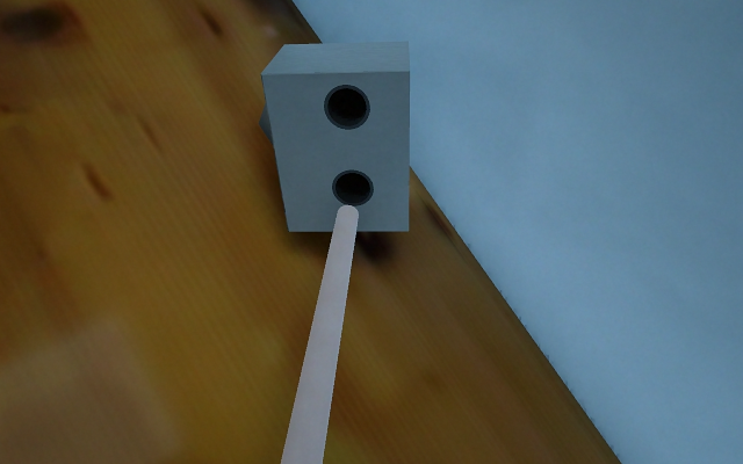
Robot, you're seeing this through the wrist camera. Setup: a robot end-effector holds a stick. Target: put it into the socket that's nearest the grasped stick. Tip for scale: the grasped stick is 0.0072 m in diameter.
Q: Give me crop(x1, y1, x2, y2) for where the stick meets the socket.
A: crop(290, 140, 420, 270)
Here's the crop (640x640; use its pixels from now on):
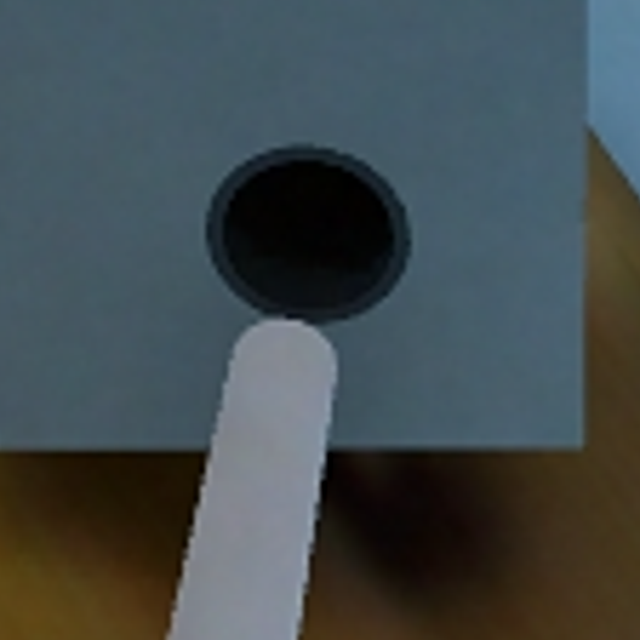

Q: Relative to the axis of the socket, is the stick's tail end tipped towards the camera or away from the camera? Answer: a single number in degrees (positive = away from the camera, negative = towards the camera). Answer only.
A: -3.6

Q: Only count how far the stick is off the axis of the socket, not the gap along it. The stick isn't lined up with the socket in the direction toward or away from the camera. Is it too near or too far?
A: Too near

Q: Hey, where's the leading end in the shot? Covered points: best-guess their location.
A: (284, 361)

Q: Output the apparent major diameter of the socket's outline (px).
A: 173 px

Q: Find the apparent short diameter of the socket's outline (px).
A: 148 px

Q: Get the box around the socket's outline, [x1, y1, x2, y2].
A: [222, 160, 394, 310]

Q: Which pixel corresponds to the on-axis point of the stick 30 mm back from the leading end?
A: (237, 618)

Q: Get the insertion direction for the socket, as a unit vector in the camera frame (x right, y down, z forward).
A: [0.05, -0.58, 0.81]

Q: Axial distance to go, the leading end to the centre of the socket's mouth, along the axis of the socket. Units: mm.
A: 20.7 mm

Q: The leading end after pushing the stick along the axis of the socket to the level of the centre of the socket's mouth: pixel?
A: (310, 212)
